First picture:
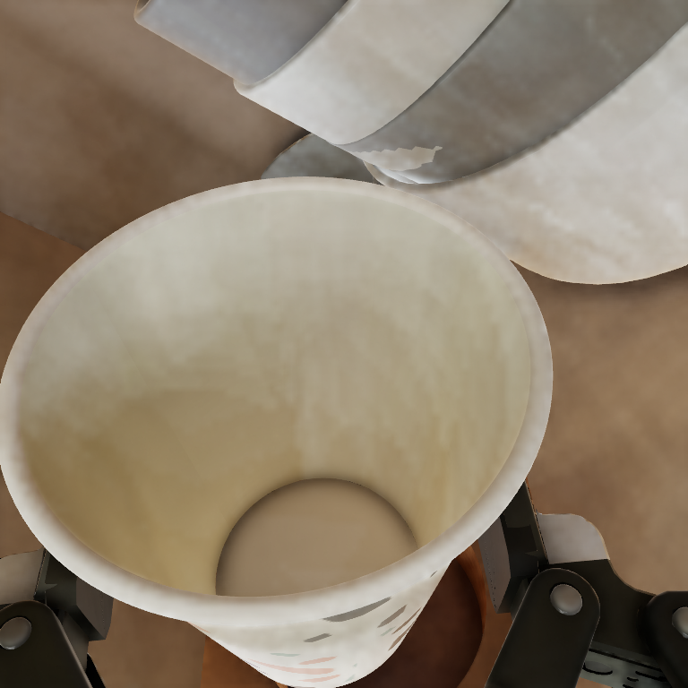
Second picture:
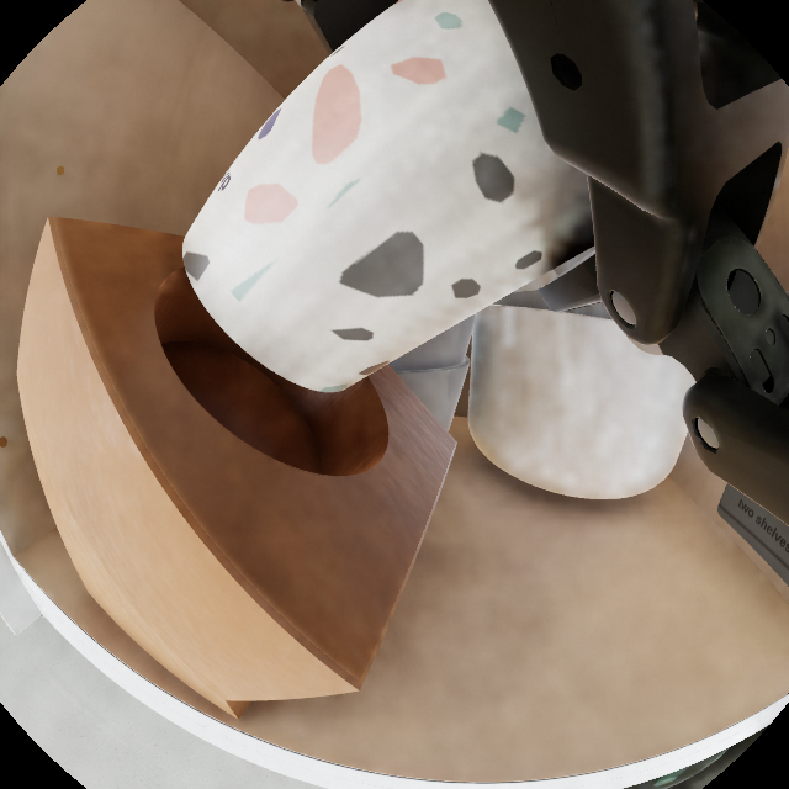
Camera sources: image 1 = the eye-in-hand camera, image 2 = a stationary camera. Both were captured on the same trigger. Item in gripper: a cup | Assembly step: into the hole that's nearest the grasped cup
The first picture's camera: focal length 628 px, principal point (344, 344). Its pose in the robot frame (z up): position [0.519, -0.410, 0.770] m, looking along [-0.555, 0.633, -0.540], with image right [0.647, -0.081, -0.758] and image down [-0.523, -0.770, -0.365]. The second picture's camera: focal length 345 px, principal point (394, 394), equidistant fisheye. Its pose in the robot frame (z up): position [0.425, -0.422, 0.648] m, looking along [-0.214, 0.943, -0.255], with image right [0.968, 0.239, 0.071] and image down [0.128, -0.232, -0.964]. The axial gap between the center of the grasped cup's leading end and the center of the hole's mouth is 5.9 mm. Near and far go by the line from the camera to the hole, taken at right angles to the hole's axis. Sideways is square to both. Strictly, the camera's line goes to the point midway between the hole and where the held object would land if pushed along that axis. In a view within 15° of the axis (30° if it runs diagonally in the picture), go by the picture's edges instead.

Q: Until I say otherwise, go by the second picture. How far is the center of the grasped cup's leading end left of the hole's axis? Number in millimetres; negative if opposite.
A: 10.6

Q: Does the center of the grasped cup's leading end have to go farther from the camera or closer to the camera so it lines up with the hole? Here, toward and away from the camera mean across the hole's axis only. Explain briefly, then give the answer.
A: The second picture: leading end at (277, 299), hole at (286, 353)
The first picture: leading end at (319, 578), hole at (367, 594)
Let g be the gap along the axis, d the offset away from the second picture's camera, and s the offset to the right in the second picture
s ≈ -10.6 mm
In the second picture it looks 9.1 mm out along the axis: 0.89 g + 0.45 d + 0.03 s = 9.1
In the first picture it looks 8.9 mm out along the axis: 0.31 g + 0.94 d + 0.15 s = 8.9
Solving: g = 5.9 mm, d = 9.2 mm
Answer: closer

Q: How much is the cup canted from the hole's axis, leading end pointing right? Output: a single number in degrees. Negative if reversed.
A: -6

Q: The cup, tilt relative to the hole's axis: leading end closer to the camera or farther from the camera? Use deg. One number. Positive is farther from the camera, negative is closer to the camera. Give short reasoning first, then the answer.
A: If it were straight, the cup would be seen about 69° from end-on
It's seen about 67° from end-on
Its back end leans 69 - 67 = 2° closer to the camera, so its leading end points farther from the camera
Answer: 2
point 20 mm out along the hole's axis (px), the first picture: (359, 572)
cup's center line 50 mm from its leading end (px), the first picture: (307, 503)
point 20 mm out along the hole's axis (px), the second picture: (338, 294)
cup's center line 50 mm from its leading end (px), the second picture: (428, 170)
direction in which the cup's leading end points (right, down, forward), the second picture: [-0.77, 0.55, 0.32]
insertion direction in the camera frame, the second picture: [-0.70, 0.63, 0.33]
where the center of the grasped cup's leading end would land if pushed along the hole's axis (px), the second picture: (265, 315)
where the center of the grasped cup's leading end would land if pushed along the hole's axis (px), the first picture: (322, 585)

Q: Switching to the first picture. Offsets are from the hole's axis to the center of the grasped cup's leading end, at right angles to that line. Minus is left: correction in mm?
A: 11.3 mm

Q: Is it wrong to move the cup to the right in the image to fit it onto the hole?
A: No
